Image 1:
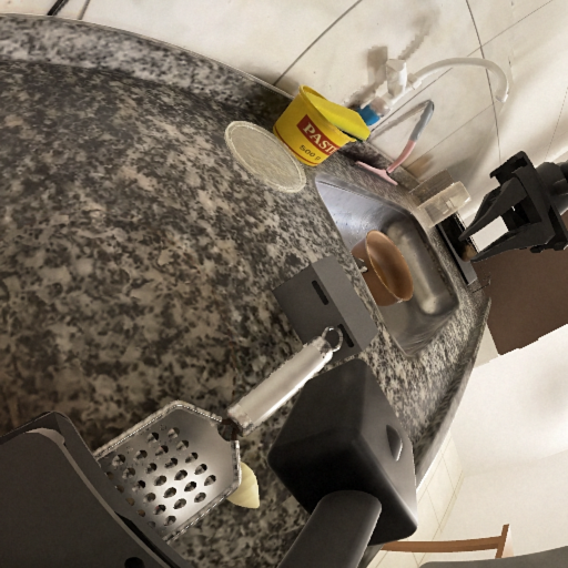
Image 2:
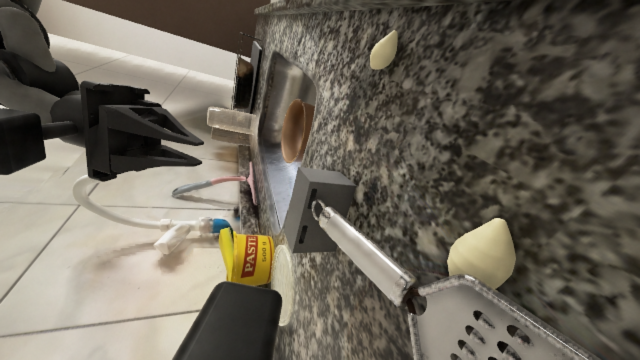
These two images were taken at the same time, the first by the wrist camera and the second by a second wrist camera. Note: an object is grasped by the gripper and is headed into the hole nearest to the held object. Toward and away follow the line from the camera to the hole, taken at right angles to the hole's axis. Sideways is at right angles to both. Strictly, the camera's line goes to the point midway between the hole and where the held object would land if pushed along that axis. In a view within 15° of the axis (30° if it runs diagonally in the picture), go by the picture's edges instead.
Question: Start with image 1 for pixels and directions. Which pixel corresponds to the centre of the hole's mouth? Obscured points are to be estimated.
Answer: x=345, y=335
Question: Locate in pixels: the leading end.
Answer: x=340, y=330
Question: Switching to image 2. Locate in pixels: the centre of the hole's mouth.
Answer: x=312, y=198
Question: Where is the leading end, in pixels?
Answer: x=312, y=204
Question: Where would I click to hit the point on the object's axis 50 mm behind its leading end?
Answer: x=342, y=232
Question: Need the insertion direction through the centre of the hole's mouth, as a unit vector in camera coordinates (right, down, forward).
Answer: [-0.36, -0.38, 0.85]
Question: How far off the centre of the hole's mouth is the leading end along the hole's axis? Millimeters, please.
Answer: 0.2 mm
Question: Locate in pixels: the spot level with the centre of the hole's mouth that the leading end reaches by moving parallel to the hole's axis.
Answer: x=312, y=204
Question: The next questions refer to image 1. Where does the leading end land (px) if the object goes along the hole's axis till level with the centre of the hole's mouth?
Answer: x=340, y=330
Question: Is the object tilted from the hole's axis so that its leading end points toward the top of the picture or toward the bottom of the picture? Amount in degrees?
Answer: 0 deg
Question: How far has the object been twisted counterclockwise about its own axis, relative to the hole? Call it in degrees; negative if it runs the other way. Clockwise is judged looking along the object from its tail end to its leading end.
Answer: -2
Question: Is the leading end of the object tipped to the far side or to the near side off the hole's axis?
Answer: Near side
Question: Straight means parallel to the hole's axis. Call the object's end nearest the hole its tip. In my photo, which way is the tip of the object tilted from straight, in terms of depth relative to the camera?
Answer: Toward the camera
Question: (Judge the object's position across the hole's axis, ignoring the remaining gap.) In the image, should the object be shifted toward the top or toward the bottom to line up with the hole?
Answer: Toward the bottom
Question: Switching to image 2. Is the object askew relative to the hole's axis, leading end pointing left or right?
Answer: Left
